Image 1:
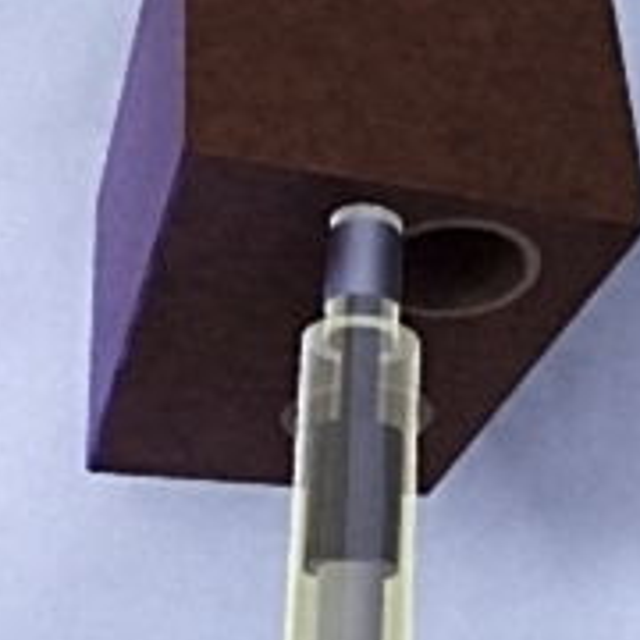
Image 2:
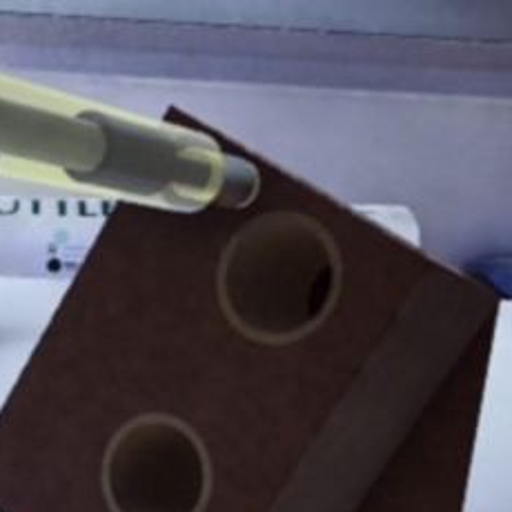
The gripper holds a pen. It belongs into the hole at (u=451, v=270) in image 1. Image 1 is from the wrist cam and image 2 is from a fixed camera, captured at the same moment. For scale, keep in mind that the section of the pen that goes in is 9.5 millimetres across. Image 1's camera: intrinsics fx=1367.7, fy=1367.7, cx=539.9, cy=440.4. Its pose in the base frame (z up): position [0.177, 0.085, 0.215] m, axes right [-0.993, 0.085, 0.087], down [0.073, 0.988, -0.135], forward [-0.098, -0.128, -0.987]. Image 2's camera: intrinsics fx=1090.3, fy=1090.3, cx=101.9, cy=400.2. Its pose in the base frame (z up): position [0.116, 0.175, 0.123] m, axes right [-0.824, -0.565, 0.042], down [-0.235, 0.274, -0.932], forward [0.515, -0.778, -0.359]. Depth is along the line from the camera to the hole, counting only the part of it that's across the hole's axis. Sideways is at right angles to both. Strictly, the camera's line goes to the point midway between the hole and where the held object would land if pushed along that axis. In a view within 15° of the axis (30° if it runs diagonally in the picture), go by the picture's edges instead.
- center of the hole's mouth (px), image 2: x=277, y=277
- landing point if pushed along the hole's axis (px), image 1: x=365, y=209
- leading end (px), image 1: x=366, y=222

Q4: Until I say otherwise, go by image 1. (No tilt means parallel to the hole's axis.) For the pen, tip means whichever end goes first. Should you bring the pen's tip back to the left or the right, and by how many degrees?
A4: The left, 5.5°
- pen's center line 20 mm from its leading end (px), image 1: x=356, y=438
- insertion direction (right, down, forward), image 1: [-0.11, -0.90, 0.43]
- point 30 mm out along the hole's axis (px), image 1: x=480, y=569
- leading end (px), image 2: x=238, y=184
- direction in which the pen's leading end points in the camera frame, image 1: [-0.01, -0.93, 0.36]
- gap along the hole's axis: 1 mm
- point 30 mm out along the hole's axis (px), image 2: x=164, y=240

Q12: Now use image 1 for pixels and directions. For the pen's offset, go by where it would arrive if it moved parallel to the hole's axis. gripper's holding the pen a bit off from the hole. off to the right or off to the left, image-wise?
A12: to the left

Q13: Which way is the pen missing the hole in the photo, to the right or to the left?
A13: It's missing it to the left.

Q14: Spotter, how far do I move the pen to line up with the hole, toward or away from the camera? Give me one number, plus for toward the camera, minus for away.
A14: -11 mm

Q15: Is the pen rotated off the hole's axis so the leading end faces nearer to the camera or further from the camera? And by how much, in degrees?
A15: 4.7° nearer

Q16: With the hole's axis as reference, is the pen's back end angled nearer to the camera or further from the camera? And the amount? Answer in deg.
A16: 4.7° further
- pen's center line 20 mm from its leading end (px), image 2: x=147, y=161
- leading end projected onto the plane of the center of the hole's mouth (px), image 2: x=243, y=186
